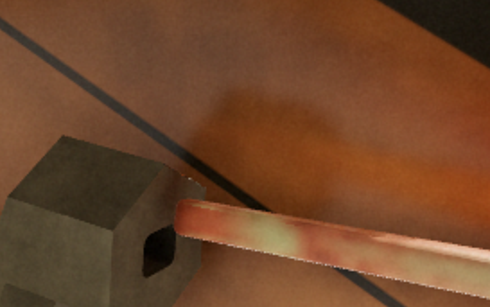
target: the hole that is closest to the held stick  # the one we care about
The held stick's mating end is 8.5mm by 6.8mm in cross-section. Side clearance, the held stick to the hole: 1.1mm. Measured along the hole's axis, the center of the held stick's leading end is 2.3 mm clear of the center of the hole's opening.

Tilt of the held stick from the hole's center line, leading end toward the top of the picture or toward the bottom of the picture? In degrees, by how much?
Down, 6 degrees
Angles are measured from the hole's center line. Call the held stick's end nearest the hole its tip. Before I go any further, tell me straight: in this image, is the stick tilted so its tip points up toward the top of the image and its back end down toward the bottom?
No
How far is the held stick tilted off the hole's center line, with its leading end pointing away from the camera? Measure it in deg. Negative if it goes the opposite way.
-7
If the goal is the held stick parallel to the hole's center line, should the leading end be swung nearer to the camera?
No
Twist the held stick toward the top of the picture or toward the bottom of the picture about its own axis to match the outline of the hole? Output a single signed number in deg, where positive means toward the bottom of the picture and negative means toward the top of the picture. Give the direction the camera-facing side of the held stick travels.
15
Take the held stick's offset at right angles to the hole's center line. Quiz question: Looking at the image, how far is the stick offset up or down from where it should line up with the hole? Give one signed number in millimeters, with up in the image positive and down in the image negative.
+7 mm
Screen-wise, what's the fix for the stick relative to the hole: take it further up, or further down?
Take it further down on the screen.
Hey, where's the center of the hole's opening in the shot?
[159, 250]
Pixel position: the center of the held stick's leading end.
[177, 215]
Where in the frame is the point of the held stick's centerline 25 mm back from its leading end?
[300, 238]
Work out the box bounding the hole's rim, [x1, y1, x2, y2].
[141, 221, 176, 280]
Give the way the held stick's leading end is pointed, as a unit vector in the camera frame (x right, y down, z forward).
[-0.94, -0.15, 0.32]
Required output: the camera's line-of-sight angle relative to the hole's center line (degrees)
59 degrees
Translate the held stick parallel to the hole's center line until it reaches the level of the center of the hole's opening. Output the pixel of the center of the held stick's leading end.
[167, 212]
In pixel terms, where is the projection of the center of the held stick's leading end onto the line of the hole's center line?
[169, 253]
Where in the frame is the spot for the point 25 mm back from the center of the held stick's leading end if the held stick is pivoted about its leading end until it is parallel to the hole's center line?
[291, 249]
